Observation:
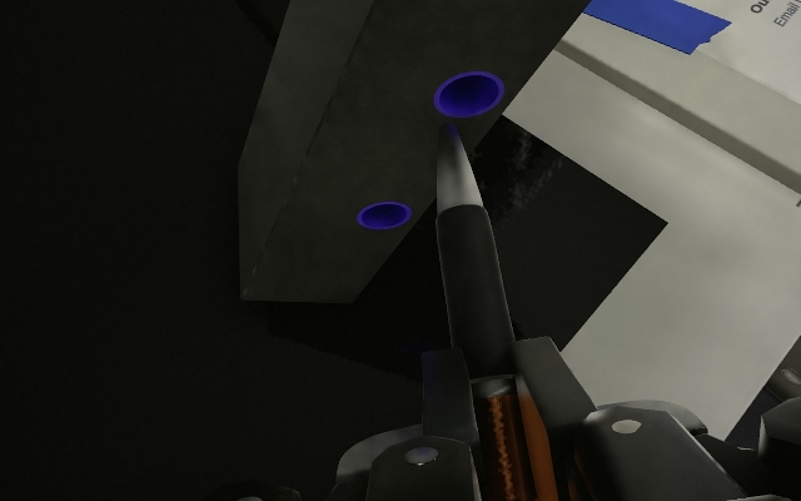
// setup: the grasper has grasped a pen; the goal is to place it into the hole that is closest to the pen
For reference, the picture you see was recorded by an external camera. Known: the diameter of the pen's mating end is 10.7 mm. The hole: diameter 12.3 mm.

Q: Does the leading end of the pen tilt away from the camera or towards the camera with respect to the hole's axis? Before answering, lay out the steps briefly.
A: Leading end at [447, 127]
50 mm back along its center line: [488, 376]
If it were straight, that would be at [492, 369]
The difference has a component of 8.2 px away from the camera
At about 1.55 px/mm, that's 8.2 / 1.55 = 5.3 mm
Its tail end leans asin(5.3 / 50) = 6° that way, so its leading end points towards the camera
Answer: Towards
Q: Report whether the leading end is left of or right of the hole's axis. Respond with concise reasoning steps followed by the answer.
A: Leading end at [447, 127], hole at [469, 95]
Gap along the axis ≈ 6.6 mm
Pushed straight in, it lands at [442, 101]
Its miss has a component of 27.5 px left
Scale that way ≈ 4.94 px/mm
Offset = 27.5 / 4.94 = 5.6 mm
Answer: Left
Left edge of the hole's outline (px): [439, 102]
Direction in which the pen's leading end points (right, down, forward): [-0.12, -0.93, 0.34]
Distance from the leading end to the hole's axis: 5.6 mm
